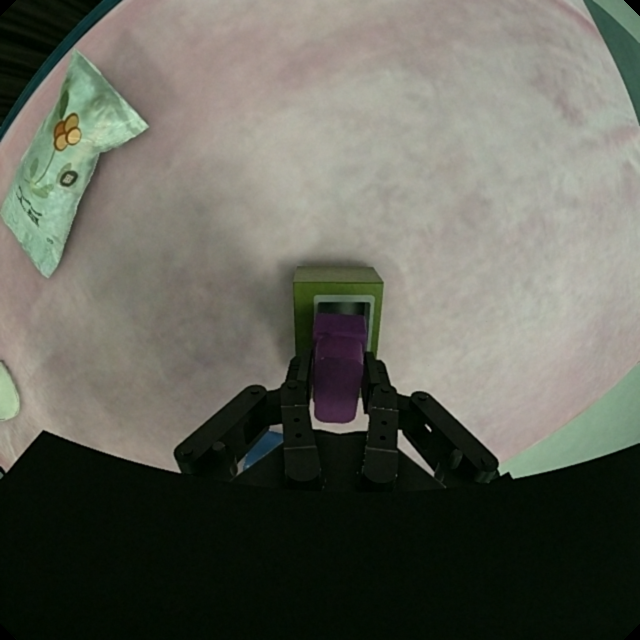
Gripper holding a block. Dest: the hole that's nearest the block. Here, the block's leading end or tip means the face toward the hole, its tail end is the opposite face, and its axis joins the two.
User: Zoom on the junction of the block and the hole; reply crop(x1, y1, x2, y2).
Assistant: crop(240, 240, 410, 410)
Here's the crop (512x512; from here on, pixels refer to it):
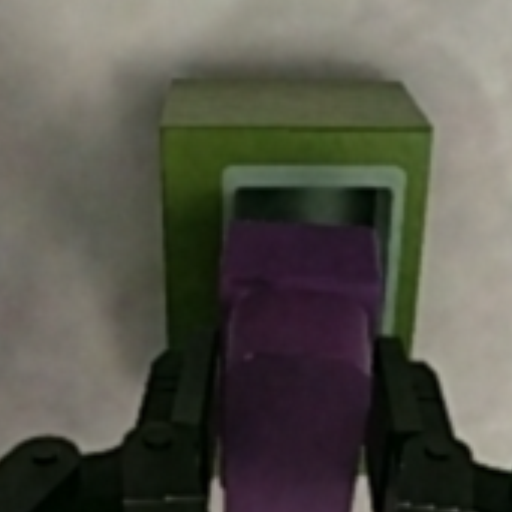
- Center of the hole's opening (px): (308, 321)
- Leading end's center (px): (293, 340)
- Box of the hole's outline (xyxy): [233, 185, 394, 437]
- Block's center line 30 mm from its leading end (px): (292, 438)
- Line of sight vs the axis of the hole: 30°
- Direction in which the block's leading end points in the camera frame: [0.05, -0.56, 0.82]
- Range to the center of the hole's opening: 21.1 cm
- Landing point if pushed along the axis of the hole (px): (291, 323)
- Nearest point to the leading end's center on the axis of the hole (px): (311, 338)
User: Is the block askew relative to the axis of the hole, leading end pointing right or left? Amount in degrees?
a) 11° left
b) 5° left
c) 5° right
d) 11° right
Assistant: c
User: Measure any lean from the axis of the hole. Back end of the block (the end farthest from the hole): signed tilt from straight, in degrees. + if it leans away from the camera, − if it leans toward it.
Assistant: 9°
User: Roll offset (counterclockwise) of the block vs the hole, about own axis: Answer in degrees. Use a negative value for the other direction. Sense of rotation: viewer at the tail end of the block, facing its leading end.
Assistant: -1
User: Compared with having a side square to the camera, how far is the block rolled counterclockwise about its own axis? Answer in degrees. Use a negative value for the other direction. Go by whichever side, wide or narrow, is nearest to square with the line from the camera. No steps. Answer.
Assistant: -3
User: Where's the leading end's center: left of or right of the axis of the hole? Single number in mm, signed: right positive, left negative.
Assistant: -4.0
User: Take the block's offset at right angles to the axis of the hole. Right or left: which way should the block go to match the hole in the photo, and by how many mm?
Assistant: Right, 4.0 mm
